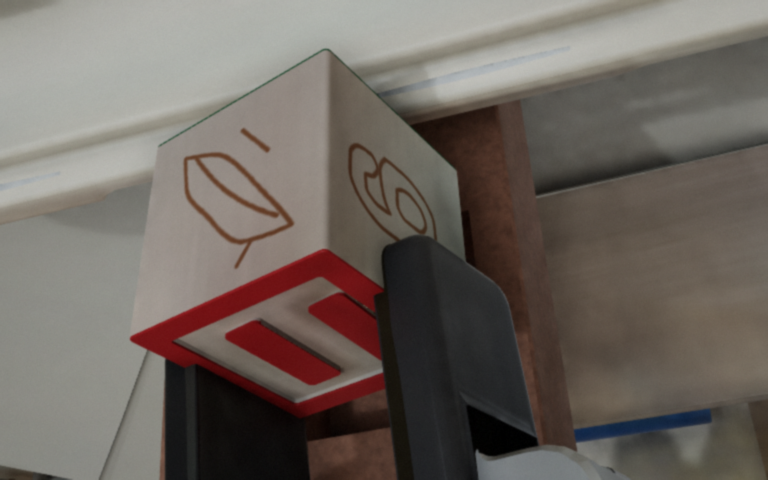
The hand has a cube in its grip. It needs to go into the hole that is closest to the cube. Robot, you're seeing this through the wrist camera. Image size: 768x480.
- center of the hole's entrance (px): (379, 325)
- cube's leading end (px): (376, 294)
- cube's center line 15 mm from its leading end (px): (308, 246)
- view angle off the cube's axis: 46°
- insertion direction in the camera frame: [0.37, 0.41, 0.83]
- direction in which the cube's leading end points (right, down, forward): [0.59, 0.45, 0.67]
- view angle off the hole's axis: 30°
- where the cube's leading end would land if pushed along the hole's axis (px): (428, 345)
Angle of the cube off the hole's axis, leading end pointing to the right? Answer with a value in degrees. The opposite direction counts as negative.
15
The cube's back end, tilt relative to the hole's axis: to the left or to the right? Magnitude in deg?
15° left
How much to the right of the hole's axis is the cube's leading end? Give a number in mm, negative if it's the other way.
8.6
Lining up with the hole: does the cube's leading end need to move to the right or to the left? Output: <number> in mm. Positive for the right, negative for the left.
-8.6
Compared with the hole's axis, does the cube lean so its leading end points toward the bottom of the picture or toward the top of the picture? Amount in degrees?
6° down
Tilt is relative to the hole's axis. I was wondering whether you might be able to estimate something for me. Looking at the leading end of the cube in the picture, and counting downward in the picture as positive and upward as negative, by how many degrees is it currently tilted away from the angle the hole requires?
+6°
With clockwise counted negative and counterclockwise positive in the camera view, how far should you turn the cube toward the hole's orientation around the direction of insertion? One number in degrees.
-2°
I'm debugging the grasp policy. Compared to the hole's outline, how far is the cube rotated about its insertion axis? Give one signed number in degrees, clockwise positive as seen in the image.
-2°
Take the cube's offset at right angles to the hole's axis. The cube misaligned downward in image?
Yes
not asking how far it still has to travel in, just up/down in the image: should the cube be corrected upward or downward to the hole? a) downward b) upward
b
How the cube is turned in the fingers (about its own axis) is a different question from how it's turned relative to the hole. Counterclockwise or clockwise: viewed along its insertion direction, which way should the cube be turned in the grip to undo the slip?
It should be turned counterclockwise in the grip.
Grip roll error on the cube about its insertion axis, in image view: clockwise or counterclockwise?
clockwise
